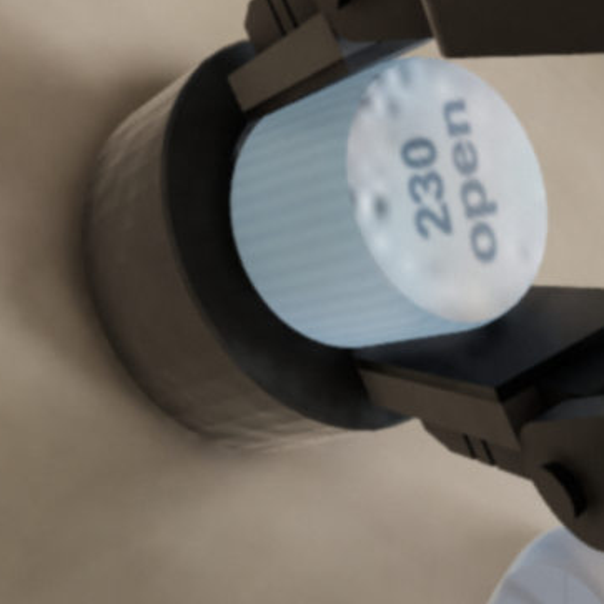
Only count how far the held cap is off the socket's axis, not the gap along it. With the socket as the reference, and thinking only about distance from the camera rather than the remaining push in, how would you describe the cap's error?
Closer to the camera than the target

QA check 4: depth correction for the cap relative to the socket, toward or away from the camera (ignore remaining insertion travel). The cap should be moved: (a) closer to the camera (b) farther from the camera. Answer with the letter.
b

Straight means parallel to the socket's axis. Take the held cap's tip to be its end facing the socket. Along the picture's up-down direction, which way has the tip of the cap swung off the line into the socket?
Upward

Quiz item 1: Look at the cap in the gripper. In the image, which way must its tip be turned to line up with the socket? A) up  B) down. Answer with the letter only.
B

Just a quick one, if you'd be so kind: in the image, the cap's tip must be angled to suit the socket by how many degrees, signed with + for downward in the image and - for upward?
+6.1°

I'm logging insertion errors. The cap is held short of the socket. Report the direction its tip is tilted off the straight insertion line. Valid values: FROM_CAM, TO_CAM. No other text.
FROM_CAM

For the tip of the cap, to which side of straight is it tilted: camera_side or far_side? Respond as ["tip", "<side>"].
["tip", "far_side"]
